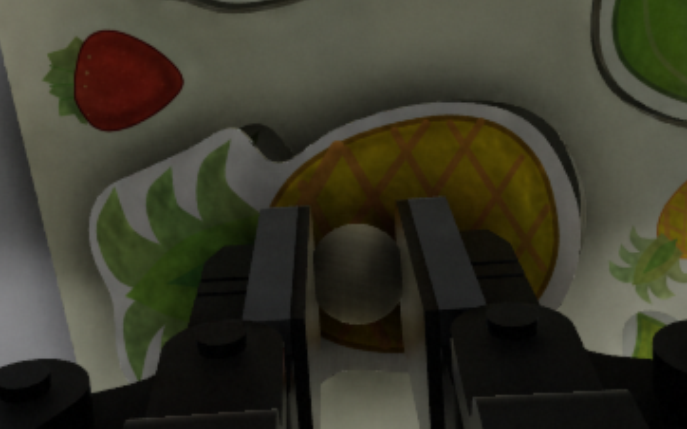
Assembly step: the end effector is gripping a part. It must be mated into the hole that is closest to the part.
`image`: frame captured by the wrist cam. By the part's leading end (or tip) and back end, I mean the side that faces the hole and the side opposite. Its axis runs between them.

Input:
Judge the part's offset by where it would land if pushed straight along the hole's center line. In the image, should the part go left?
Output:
No
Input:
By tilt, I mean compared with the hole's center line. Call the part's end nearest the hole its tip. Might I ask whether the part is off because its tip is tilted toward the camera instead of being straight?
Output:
No
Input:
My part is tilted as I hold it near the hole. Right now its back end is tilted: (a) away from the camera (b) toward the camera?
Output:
b
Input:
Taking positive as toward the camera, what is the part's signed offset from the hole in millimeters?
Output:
+3.7 mm
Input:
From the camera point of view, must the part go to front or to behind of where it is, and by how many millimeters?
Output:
To behind, 3.7 mm
